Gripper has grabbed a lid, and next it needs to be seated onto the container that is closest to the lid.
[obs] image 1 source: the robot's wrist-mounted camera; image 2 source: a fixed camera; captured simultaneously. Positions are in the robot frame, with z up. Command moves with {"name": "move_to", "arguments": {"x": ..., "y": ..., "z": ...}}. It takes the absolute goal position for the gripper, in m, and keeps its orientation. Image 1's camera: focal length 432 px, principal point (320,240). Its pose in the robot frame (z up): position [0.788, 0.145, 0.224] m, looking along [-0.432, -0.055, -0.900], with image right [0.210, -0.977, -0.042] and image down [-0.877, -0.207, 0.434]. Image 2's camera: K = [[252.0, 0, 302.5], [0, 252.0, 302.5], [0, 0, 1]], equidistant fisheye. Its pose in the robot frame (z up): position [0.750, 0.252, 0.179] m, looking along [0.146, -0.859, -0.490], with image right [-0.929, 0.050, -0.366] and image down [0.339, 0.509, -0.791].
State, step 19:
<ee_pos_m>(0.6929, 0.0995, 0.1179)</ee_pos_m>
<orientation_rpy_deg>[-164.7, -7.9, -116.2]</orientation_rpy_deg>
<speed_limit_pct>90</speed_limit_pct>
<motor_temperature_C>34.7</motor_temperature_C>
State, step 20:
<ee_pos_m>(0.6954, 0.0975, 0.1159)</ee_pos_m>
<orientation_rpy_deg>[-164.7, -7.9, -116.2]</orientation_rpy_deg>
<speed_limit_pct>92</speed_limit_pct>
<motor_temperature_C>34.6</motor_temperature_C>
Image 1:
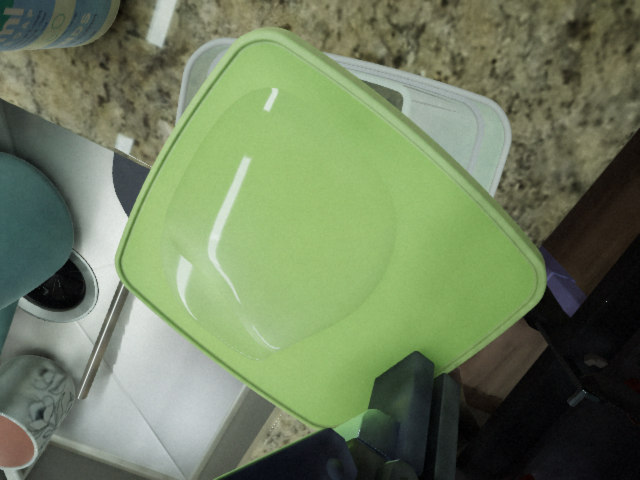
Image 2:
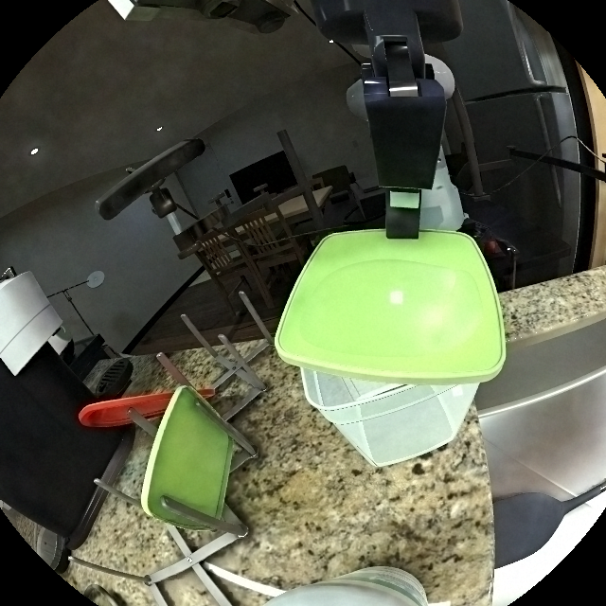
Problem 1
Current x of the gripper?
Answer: 0.6954 m

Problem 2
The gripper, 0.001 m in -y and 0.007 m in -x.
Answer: {"name": "move_to", "arguments": {"x": 0.6884, "y": 0.0965, "z": 0.1159}}

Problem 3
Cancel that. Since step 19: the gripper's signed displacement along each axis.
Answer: (0.0025, -0.0020, -0.0020)
